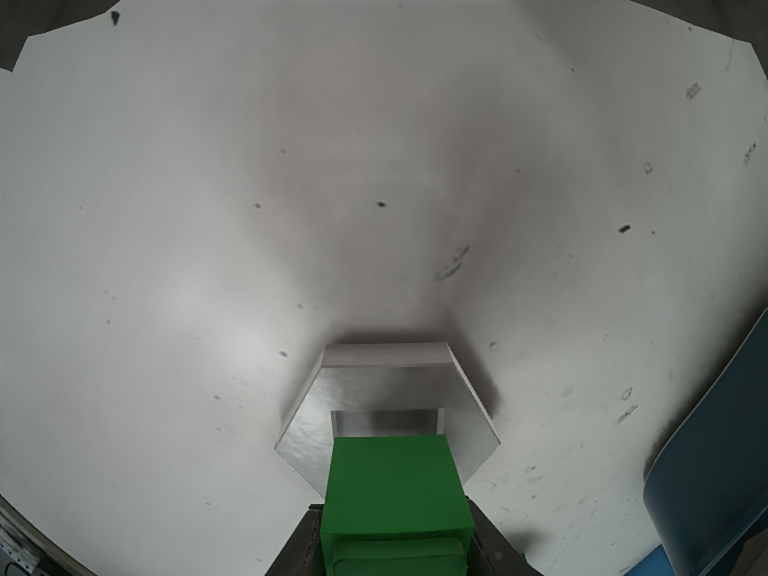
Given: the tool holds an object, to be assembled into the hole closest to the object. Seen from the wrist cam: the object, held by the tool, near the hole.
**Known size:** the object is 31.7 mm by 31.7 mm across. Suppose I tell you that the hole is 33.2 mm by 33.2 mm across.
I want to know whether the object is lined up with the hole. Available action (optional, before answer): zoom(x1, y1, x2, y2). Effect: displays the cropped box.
zoom(250, 276, 550, 576)
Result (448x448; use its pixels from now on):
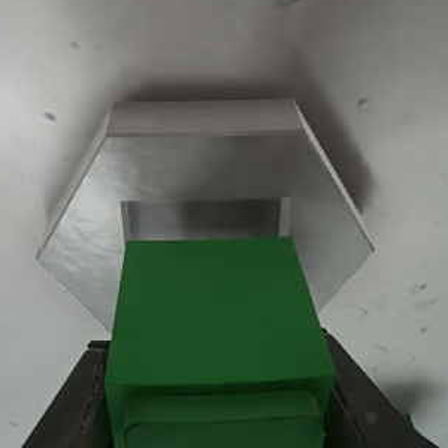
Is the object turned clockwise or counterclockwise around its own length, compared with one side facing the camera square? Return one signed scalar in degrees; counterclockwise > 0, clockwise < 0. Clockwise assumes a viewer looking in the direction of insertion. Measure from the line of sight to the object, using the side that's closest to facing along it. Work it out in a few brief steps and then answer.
Across its leading end, its midline runs from [131, 303] to [287, 298]
Square to the camera, that would run from [131, 306] to [287, 295]
So it's rolled about 3° clockwise
Final answer: -3
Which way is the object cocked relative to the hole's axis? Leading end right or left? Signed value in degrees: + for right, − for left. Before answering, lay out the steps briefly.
Leading end at [209, 302]
30 mm back along its center line: [217, 412]
If it were straight, that would be at [215, 425]
The difference has a component of 2.5 px right
At about 6.18 px/mm, that's 2.5 / 6.18 = 0.4 mm
Its back end leans asin(0.4 / 30) = 1° that way, so its leading end points left
Final answer: -1
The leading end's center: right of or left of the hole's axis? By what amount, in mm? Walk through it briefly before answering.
Leading end at [209, 302], hole at [206, 263]
Gap along the axis ≈ 7.4 mm
Pushed straight in, it lands at [208, 278]
Its miss has a component of 1.2 px right
Scale that way ≈ 4.77 px/mm
Offset = 1.2 / 4.77 = 0.3 mm
Final answer: 0.3 mm right
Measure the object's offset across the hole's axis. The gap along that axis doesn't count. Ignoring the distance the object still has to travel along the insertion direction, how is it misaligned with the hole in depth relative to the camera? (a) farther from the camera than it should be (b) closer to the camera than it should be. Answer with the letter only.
a
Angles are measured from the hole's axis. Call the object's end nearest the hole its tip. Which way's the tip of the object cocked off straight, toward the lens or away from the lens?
Away
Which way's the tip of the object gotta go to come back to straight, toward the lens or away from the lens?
Toward
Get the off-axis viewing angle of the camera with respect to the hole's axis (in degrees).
42
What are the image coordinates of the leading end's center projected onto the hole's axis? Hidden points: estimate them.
[207, 287]
